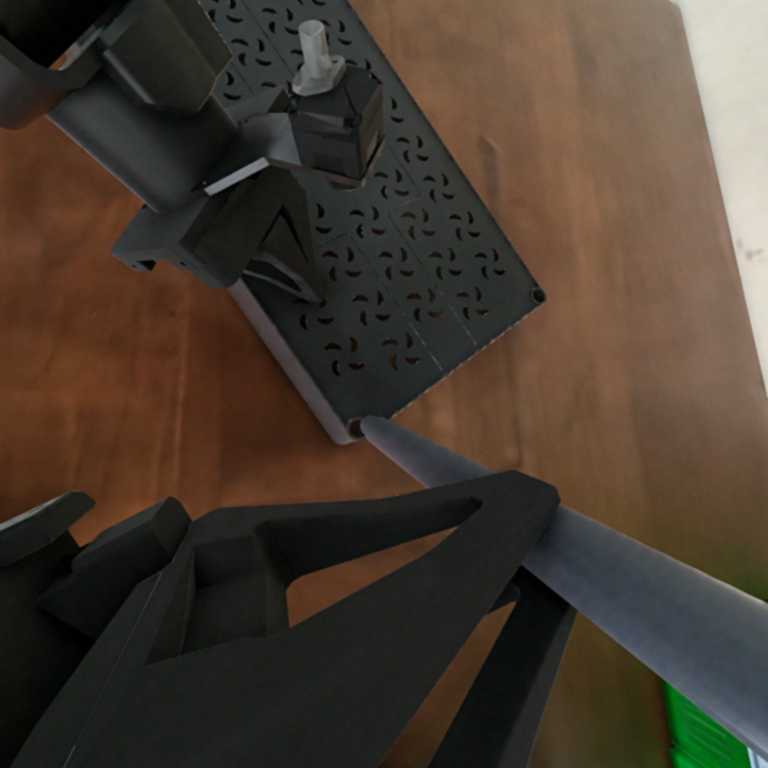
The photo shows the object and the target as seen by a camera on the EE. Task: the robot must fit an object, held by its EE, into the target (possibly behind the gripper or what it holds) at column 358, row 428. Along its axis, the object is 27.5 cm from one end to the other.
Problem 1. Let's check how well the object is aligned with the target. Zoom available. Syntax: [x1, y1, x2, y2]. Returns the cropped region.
[310, 370, 410, 470]
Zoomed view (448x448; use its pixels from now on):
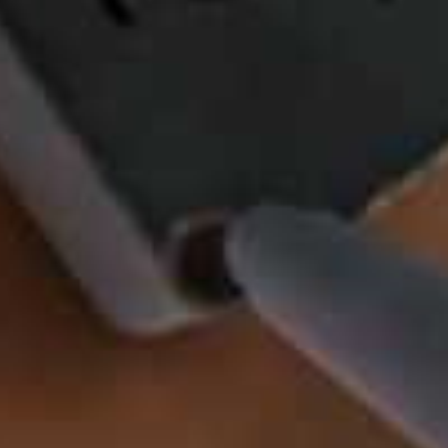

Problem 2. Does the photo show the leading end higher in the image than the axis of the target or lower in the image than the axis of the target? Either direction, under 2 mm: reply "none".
none

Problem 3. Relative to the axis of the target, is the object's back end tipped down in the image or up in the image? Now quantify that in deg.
down, 13 degrees

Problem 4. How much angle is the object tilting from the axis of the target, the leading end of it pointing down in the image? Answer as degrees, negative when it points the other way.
-13

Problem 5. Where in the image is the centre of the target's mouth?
(217, 263)

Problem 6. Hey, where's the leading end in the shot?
(268, 248)

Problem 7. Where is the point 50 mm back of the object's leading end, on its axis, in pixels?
(387, 323)

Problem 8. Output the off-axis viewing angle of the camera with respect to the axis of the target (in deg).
14 degrees

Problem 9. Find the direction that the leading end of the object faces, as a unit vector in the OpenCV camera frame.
[-0.29, -0.05, 0.95]

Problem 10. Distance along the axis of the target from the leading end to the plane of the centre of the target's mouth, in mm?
Can't tell exactly from nearly end-on: about 11 to 37 mm. A look from the side would help.

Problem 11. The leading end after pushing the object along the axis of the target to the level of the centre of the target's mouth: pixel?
(217, 262)
